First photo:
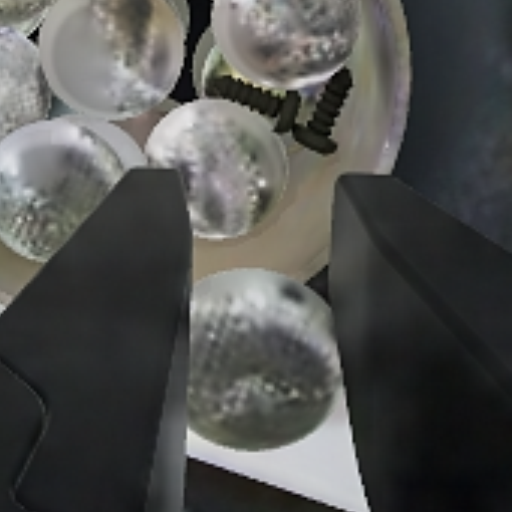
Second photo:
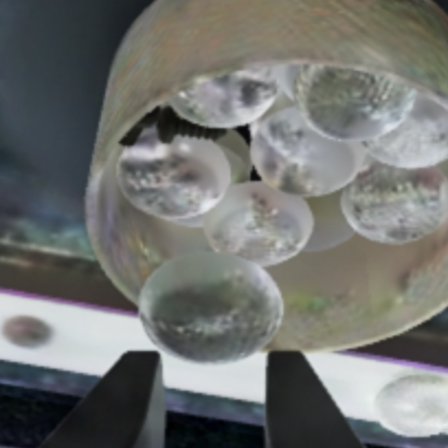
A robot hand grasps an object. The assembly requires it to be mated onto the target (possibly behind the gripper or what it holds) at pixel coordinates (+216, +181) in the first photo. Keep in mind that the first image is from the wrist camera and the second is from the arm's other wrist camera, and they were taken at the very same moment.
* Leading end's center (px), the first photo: (249, 353)
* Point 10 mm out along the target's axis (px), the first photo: (222, 221)
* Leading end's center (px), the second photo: (210, 303)
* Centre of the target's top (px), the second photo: (220, 96)
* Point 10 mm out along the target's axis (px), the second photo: (218, 149)
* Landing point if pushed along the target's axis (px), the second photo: (216, 95)
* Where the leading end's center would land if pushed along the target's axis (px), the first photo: (221, 182)
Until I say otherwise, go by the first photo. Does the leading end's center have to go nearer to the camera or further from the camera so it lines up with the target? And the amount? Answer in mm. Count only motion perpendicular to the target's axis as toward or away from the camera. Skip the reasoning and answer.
0 mm
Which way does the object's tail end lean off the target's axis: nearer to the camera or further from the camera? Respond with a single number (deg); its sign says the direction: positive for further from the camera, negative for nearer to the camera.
5
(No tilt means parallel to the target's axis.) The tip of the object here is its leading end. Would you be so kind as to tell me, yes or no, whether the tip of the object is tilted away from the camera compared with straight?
No
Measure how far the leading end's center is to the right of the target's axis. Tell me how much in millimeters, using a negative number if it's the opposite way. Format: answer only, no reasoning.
0
